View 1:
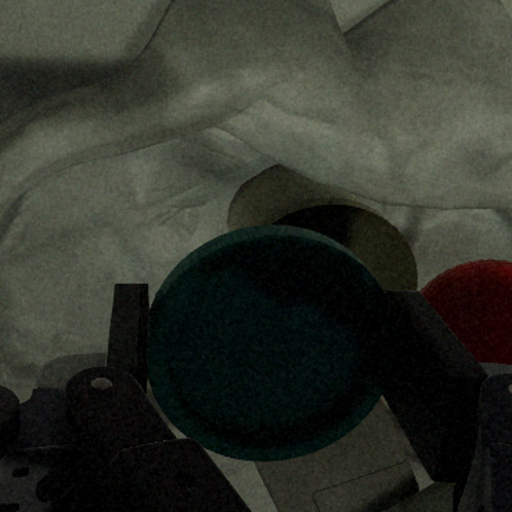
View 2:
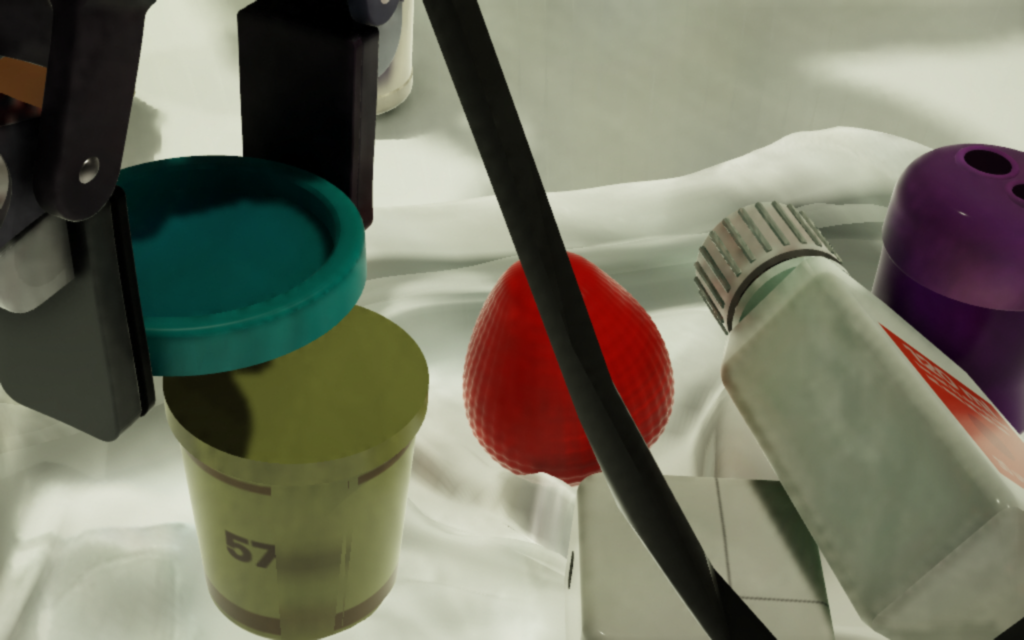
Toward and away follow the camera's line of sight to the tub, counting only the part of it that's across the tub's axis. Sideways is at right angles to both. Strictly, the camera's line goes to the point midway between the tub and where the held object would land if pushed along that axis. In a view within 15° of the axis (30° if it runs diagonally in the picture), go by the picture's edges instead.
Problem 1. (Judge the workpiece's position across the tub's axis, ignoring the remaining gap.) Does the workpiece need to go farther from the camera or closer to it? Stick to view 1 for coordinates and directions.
Farther from the camera, by 12 mm.

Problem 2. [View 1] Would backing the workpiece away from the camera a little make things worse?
No

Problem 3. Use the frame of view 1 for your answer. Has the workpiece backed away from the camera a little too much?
No

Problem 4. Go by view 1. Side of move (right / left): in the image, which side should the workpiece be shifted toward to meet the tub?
Right

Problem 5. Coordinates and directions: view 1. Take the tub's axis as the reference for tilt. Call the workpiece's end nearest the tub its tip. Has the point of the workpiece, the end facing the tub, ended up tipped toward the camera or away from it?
Away from it
